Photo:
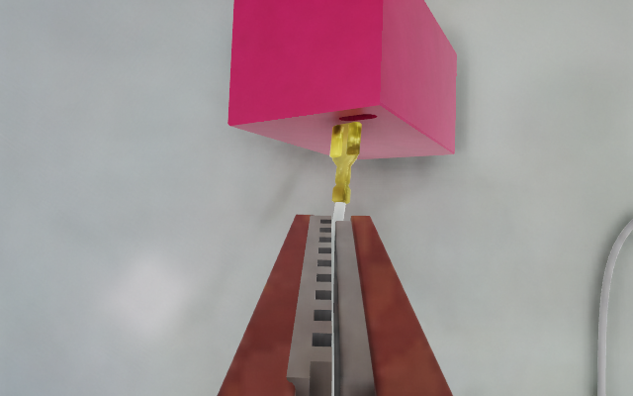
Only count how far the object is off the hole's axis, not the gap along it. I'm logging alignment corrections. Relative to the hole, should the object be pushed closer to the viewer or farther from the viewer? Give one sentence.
It should be pushed closer to the viewer.
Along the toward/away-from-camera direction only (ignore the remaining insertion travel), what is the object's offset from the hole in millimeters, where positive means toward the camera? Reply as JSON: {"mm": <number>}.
{"mm": -3.3}
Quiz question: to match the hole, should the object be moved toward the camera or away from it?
Toward it
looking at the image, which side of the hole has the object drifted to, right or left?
left
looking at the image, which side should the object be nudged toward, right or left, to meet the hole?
right
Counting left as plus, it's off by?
2.3 mm
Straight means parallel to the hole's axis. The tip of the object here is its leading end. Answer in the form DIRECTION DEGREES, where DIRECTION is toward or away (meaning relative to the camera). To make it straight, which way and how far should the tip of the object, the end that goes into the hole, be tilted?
toward 11
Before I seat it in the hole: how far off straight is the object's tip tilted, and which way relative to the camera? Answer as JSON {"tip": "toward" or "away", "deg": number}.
{"tip": "away", "deg": 11}
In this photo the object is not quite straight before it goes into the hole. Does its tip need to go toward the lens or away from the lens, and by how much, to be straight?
Toward the lens, 11°
